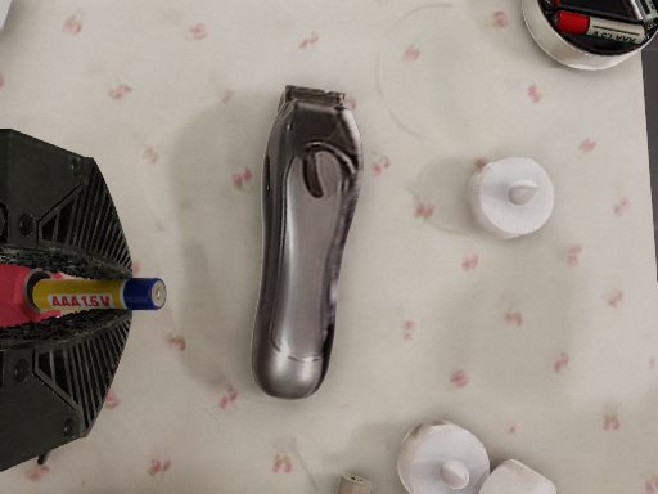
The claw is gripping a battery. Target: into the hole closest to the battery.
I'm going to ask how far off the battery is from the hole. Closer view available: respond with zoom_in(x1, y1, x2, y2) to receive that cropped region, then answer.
zoom_in(0, 170, 200, 370)
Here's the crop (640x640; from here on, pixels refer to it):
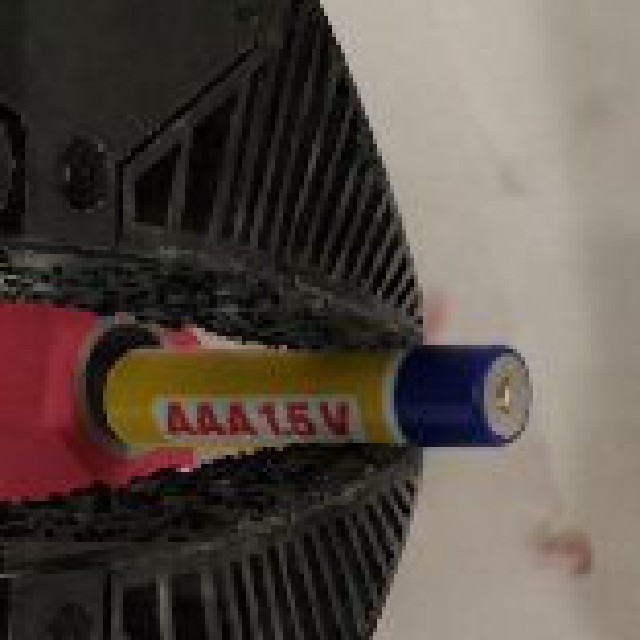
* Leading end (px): x=135, y=397
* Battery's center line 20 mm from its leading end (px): x=300, y=396
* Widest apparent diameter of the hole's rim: 121 px
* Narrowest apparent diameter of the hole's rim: 88 px
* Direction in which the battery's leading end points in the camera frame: [-0.96, 0.03, 0.29]
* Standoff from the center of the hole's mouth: 0.004 m
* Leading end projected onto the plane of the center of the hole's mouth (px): x=104, y=399
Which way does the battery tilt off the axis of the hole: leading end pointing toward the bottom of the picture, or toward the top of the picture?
Up
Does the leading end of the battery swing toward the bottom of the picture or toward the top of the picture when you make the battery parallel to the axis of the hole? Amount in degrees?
Down, 3°
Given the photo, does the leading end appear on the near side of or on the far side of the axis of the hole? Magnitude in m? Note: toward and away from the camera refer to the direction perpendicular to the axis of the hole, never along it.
Near side, 0.004 m
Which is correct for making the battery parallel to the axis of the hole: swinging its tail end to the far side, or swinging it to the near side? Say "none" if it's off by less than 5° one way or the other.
none
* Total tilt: 3°
